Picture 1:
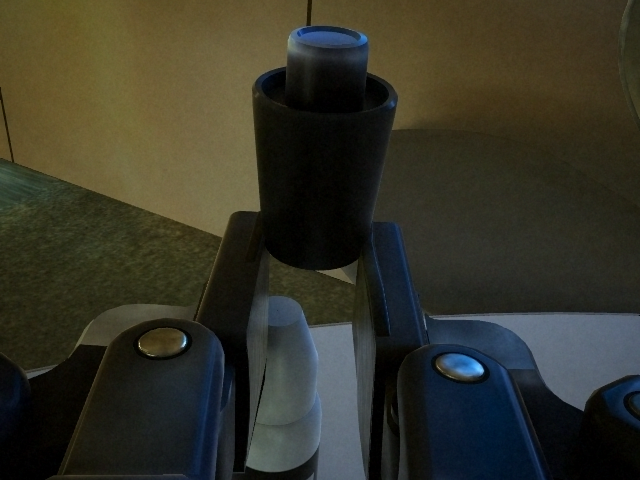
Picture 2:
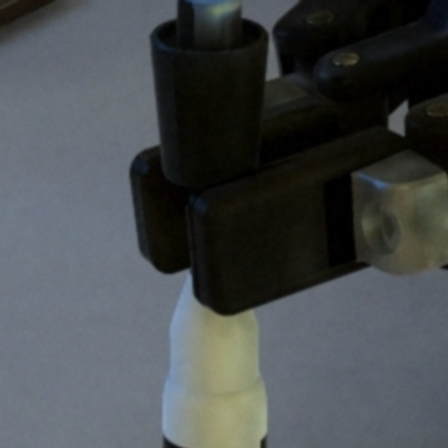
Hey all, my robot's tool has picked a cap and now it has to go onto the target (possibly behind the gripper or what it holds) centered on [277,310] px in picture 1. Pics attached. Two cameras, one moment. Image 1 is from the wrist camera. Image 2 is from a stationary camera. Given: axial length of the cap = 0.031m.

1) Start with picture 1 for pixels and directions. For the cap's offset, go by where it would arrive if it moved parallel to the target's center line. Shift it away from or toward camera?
Away
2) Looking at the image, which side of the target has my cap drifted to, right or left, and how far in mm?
Right, 5.2 mm
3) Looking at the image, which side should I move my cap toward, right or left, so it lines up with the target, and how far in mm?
Left, 5.2 mm
